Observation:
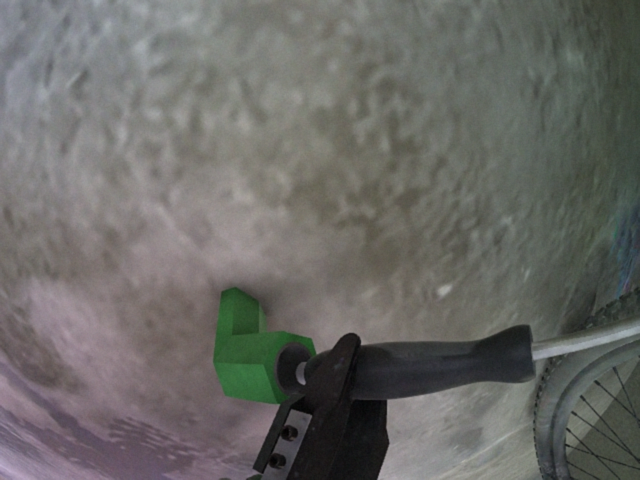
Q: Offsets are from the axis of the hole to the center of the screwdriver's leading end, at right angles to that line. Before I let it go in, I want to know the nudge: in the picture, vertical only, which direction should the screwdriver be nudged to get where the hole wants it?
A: Up

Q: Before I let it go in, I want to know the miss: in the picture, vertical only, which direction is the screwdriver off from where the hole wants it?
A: Down

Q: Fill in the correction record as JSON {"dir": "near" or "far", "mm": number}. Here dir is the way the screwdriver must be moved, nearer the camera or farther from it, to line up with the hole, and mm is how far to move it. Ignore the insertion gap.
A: {"dir": "near", "mm": 3.6}

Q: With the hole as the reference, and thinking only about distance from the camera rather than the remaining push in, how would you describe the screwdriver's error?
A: Further from the camera than the target
